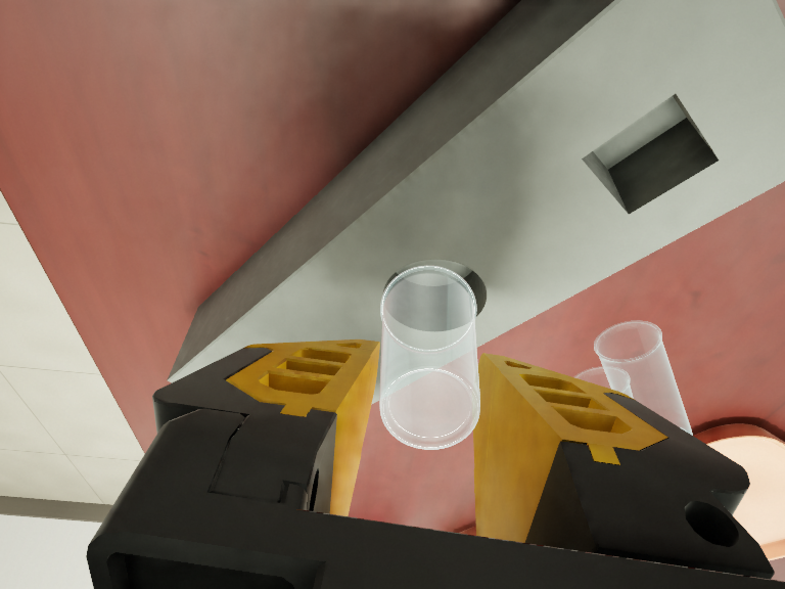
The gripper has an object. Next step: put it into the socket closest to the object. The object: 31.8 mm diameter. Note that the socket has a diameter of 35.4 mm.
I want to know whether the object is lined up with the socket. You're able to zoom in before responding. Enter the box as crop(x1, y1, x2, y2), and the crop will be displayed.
crop(310, 220, 640, 550)
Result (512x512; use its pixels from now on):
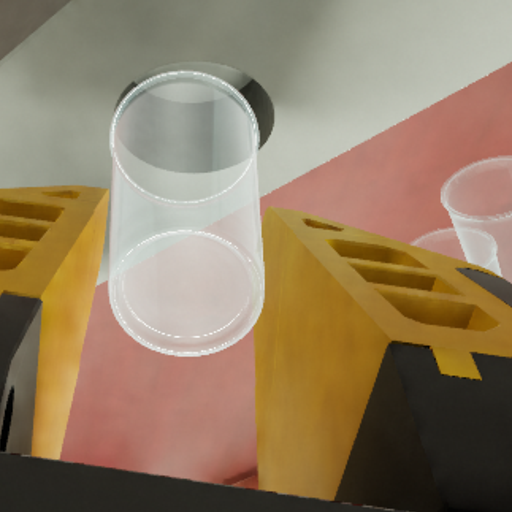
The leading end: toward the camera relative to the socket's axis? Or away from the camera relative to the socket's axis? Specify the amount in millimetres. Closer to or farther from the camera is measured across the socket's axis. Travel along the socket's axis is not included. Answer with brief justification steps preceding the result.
Leading end at (183, 139), socket at (193, 121)
Gap along the axis ≈ 6.9 mm
Pushed straight in, it lands at (183, 116)
Its miss has a component of 4.7 px toward the camera
Scale that way ≈ 3.16 px/mm
Offset = 4.7 / 3.16 = 1.5 mm
Answer: toward, 1.5 mm
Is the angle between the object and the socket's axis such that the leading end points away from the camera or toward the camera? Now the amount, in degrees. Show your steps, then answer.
If it were straight, the object would be seen about 47° from end-on
It's seen about 25° from end-on
Its back end leans 47 - 25 = 22° toward the camera, so its leading end points away from the camera
Answer: away, 22 degrees
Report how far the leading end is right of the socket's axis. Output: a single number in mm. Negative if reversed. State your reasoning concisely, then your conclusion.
Leading end at (183, 139), socket at (193, 121)
Gap along the axis ≈ 6.9 mm
Pushed straight in, it lands at (183, 116)
Its miss has a component of 9.7 px left
Scale that way ≈ 4.55 px/mm
Offset = 9.7 / 4.55 = 2.1 mm
Answer: -2.1
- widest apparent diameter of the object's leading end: 149 px
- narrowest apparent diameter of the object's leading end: 134 px
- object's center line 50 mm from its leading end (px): (185, 275)
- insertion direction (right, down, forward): [0.05, -0.71, 0.70]
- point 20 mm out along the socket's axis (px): (194, 192)
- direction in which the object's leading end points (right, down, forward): [0.06, -0.39, 0.92]
